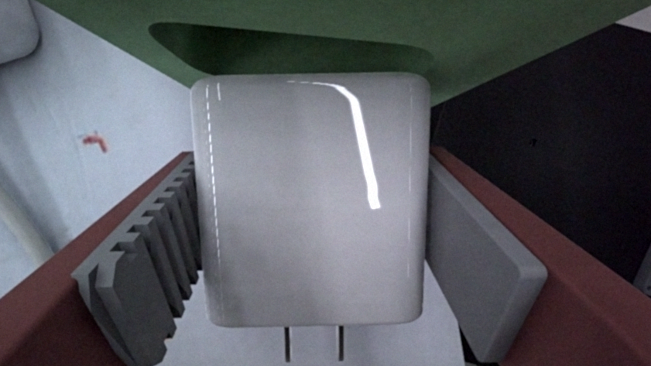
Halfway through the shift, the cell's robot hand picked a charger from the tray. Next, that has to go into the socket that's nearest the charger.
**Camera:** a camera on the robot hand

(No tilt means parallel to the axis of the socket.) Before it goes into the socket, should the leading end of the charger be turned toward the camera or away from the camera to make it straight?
toward
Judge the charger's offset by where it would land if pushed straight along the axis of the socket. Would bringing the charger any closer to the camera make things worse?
No
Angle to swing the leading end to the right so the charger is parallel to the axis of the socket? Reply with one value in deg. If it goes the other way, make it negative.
+7
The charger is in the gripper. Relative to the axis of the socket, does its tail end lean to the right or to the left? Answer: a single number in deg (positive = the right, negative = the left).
+7
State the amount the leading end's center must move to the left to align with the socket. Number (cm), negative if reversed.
+0.4
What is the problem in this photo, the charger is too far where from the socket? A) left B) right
B
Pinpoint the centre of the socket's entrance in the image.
(295, 65)
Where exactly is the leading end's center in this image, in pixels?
(309, 89)
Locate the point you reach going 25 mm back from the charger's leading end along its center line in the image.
(311, 201)
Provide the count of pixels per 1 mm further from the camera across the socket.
1.5
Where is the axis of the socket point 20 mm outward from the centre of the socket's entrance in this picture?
(287, 161)
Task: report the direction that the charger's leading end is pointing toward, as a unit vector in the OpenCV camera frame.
[-0.02, -0.99, -0.14]
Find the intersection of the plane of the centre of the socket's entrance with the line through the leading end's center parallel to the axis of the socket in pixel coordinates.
(311, 71)
